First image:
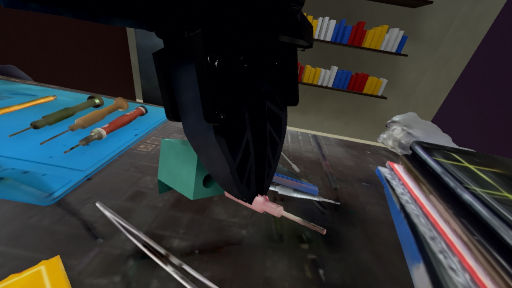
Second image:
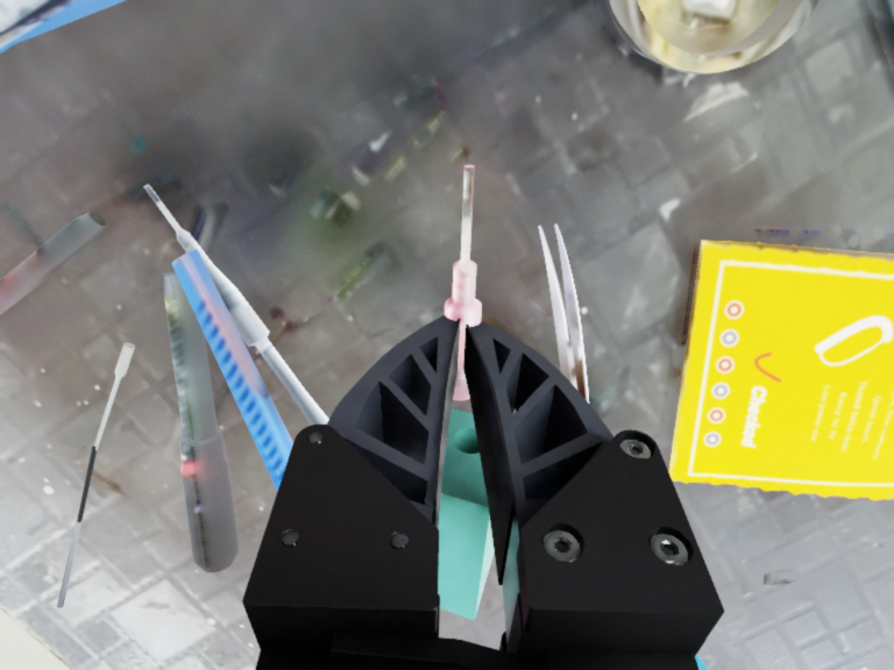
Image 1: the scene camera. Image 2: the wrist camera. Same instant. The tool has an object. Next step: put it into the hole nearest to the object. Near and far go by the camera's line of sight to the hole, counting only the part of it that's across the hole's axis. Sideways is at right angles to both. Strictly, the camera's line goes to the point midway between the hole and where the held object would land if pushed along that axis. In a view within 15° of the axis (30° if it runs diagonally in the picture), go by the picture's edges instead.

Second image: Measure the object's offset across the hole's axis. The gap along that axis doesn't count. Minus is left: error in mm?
-5 mm
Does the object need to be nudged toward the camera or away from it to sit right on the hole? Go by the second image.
Toward it
